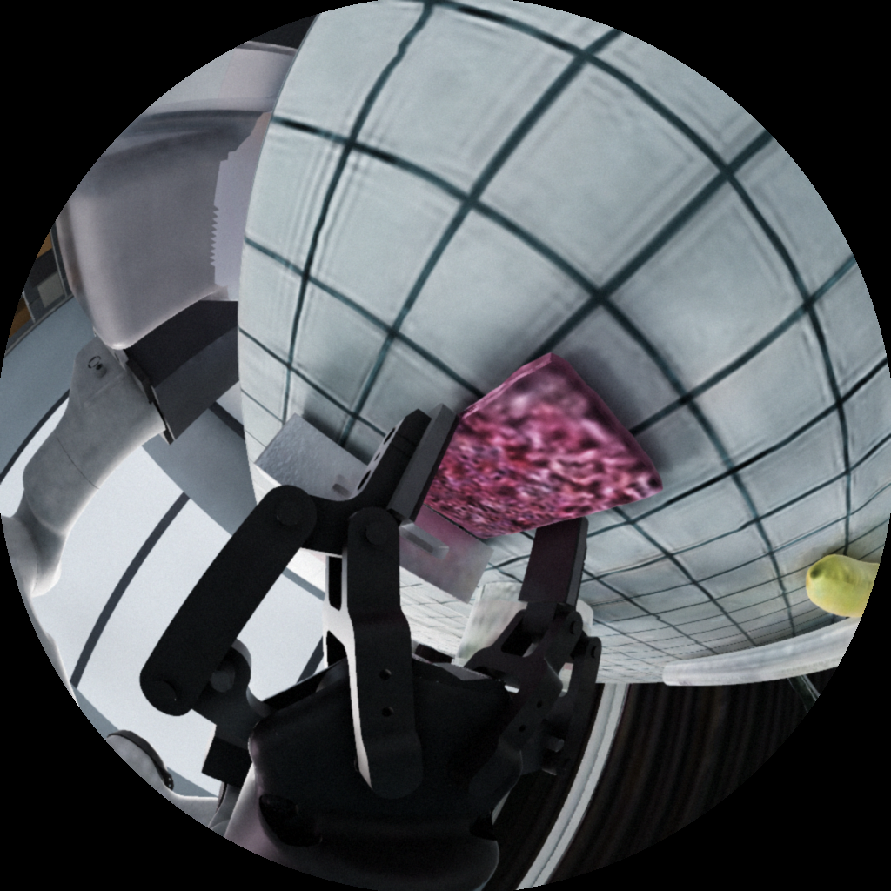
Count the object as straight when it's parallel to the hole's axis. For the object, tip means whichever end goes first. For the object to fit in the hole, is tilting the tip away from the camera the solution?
Yes
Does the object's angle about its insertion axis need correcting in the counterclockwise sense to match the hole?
No.
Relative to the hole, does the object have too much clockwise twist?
No.
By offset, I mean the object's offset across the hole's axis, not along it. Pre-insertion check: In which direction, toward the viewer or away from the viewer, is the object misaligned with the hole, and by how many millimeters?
Away from the viewer, 21 mm
